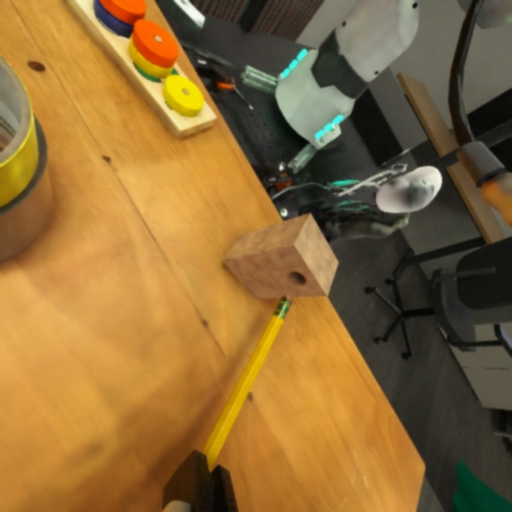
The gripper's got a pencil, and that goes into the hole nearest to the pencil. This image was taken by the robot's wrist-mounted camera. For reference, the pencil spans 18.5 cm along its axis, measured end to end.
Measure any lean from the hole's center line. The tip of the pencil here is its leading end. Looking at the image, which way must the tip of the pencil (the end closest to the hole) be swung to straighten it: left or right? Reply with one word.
left
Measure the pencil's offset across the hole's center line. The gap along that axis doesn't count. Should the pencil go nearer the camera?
Yes
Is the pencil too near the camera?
No
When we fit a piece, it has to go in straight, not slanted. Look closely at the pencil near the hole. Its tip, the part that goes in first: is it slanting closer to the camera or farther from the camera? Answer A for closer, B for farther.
A
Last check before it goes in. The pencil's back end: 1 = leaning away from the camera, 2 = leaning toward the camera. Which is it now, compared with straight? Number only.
1
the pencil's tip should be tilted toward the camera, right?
no
